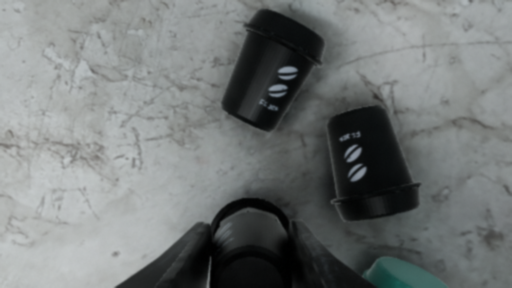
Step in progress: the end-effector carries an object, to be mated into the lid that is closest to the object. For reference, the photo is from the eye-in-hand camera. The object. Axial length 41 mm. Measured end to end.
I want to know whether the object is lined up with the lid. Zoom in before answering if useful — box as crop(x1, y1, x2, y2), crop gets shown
crop(180, 138, 330, 288)
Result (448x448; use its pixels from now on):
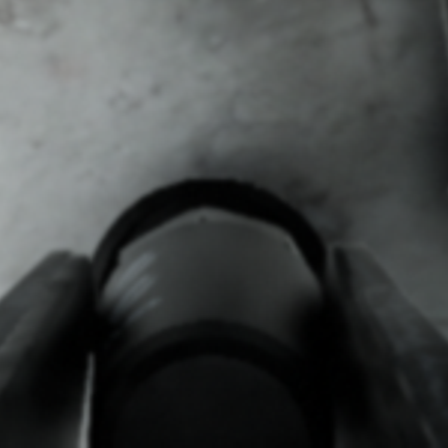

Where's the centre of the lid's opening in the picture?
[211, 306]

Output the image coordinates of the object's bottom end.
[213, 316]

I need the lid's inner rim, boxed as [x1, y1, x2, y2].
[98, 193, 324, 419]

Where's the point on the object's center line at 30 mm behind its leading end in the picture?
[212, 406]

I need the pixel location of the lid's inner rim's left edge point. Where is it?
[97, 306]

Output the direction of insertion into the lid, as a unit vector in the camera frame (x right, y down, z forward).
[0.00, 0.00, 1.00]

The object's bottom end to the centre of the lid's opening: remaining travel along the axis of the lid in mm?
Hard to tell from nearly end-on: roughly 0 to 11 mm. A look from the side would help.

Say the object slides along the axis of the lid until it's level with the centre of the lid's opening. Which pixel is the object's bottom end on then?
[214, 302]

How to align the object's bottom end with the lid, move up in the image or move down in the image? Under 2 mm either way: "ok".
ok

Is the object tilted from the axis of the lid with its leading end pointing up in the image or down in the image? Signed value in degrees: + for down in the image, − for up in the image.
-4.5

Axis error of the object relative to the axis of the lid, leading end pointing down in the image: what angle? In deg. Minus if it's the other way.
-4.5

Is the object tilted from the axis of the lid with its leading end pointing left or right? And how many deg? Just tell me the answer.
left, 0.1 degrees

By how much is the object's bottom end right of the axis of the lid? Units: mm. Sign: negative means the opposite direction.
0.3
